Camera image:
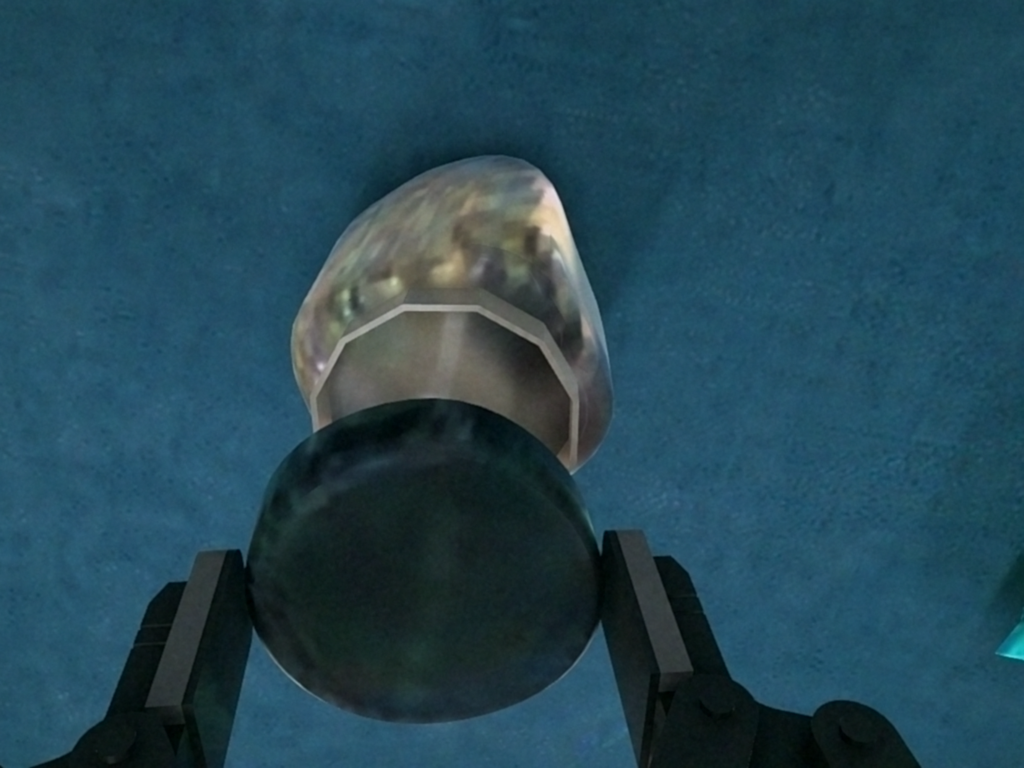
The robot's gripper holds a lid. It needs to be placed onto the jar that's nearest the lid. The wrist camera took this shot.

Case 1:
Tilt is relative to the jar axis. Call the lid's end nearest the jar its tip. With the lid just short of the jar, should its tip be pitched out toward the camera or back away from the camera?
Back away from the camera
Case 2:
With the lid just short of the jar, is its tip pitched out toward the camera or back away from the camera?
Out toward the camera
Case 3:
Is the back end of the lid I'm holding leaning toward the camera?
No.
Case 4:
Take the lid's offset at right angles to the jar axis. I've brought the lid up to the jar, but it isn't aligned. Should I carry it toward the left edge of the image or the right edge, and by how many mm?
The left edge, 2 mm
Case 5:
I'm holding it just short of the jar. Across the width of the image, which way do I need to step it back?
To the left.
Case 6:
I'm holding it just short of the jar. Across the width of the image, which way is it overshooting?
To the right.
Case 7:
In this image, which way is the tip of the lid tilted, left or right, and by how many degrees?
Left, 8 degrees
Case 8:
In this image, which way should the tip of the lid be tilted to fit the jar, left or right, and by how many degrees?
Right, 8 degrees
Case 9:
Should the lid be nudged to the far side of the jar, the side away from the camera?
No
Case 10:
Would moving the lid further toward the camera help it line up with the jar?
Yes
